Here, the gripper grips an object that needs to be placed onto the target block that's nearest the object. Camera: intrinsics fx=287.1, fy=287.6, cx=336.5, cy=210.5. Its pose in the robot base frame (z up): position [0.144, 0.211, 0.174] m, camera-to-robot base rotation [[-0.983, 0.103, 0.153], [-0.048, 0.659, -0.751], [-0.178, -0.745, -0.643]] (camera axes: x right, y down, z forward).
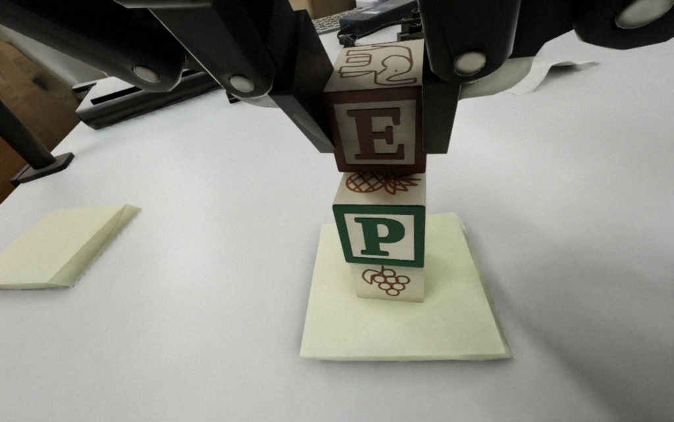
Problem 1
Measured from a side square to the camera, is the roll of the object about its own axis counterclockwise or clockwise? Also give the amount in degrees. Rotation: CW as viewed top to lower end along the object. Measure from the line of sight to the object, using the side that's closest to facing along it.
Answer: 9.5 deg clockwise

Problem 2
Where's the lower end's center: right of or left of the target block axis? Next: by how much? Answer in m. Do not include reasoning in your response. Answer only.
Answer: 0.0022 m right

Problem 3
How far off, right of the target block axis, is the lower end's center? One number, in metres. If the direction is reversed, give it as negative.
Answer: 0.0022

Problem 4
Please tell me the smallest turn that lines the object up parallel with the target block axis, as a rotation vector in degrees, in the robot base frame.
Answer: [9, 0, 0]

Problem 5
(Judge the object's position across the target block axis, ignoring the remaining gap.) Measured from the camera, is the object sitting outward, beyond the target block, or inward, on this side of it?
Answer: Outward

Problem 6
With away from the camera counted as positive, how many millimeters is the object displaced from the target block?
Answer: 13.1 mm

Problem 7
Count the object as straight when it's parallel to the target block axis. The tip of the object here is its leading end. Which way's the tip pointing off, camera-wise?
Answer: Away from the camera.

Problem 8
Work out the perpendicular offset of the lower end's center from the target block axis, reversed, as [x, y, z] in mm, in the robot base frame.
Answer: [2.6, 13.0, 0.0]

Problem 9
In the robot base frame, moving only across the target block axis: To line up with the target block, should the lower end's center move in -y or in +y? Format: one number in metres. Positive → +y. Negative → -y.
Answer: 0.0130

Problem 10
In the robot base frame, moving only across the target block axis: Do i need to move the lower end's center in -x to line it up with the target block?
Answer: no
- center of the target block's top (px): (381, 178)
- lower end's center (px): (385, 145)
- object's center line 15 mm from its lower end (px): (382, 108)
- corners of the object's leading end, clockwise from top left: (353, 123), (428, 120), (425, 173), (338, 172)
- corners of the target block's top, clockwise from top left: (348, 157), (426, 154), (426, 207), (330, 205)
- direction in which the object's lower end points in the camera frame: [0.19, 0.63, 0.75]
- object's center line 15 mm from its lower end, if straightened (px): (382, 105)
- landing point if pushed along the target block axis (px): (386, 157)
